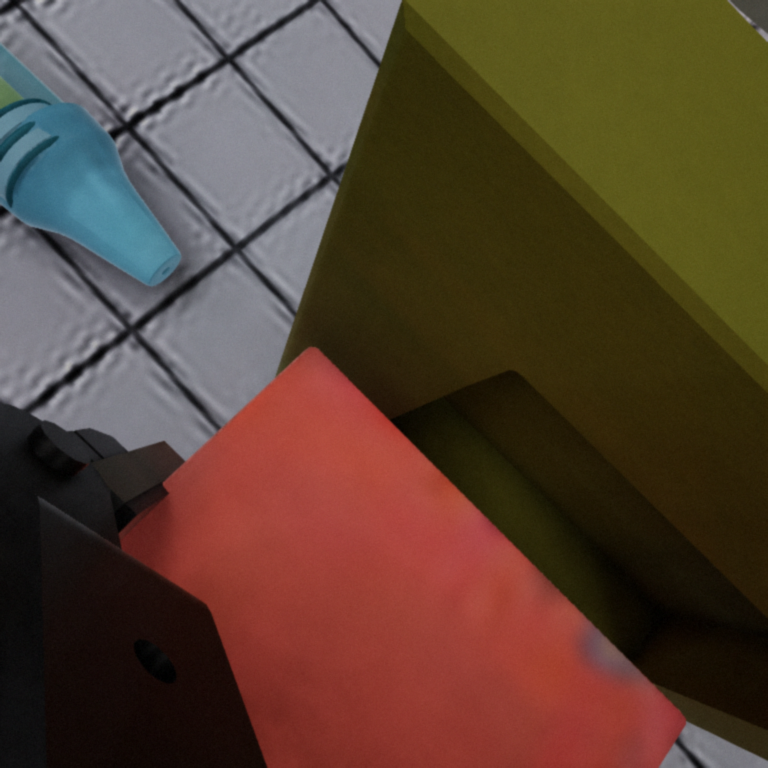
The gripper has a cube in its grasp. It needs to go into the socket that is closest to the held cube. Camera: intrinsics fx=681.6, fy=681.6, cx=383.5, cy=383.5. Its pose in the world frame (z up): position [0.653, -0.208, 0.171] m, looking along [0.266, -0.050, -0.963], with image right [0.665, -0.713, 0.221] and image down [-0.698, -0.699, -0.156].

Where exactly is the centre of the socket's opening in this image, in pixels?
[583, 566]
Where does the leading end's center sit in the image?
[429, 528]
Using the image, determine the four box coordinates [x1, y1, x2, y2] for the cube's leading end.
[267, 332, 705, 732]
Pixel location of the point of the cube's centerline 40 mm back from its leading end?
[262, 717]
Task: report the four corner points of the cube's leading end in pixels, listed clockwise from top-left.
[311, 332], [705, 732], [492, 635], [267, 409]
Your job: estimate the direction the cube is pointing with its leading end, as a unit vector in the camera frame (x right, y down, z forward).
[0.67, -0.68, 0.29]
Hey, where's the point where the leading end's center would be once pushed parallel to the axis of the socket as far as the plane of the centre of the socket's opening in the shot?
[467, 484]
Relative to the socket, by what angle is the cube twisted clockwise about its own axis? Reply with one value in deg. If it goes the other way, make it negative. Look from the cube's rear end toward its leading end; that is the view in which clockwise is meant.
+1
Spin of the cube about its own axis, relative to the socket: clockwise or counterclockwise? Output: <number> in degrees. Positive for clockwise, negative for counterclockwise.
+1
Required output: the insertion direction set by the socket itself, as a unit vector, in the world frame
[1.00, 0.00, 0.00]
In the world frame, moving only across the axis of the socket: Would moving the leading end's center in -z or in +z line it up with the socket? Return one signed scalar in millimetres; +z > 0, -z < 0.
+14.8
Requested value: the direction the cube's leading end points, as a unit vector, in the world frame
[1.00, -0.02, -0.03]
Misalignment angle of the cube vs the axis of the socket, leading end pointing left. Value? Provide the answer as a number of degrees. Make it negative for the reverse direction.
-1
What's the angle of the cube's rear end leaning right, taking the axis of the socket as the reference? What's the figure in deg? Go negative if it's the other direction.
-1
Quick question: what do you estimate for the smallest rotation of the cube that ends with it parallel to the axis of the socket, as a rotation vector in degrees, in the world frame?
[0, -2, 1]
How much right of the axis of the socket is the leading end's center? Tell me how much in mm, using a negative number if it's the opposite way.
-23.0
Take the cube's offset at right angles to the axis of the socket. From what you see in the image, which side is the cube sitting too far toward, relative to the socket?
The left
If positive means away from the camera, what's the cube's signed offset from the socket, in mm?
+7.5 mm
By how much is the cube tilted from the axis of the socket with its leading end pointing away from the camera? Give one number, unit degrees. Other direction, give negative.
+2
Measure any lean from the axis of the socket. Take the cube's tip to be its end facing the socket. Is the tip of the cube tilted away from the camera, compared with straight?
Yes
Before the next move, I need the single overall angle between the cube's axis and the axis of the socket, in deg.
2°
